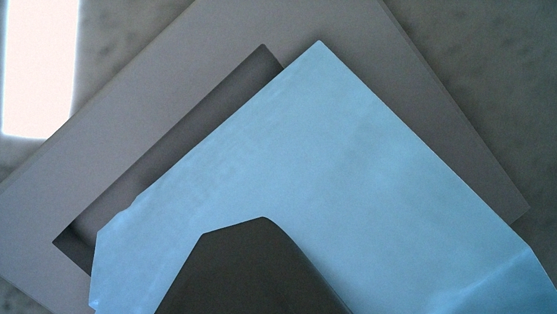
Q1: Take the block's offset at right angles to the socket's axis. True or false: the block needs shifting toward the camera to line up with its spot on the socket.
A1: False
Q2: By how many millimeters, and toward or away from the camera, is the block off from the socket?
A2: 3.8 mm toward the camera.
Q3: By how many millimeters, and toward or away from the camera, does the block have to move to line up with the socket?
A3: 3.8 mm away from the camera.
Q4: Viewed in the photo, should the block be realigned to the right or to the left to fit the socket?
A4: Left
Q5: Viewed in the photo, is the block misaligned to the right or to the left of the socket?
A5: Right
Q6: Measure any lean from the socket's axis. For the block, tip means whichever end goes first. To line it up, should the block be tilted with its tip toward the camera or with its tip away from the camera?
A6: Tilt it 7° with its tip away from the camera.
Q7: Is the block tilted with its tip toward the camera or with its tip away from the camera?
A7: It's tilted 7° with its tip toward the camera.
